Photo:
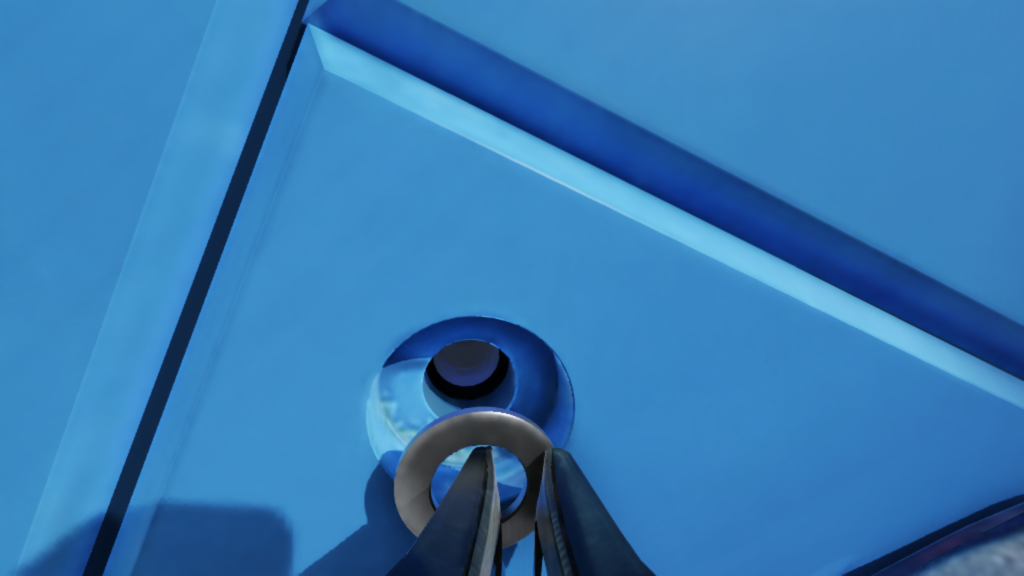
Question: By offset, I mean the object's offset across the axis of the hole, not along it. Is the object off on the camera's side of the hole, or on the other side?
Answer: the other side

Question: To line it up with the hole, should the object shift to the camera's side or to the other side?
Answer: the camera's side

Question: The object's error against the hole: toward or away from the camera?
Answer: Away

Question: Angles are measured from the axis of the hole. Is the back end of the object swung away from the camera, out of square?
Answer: Yes

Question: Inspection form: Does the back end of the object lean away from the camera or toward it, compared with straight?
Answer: The back end leans 4.4° away from the camera.
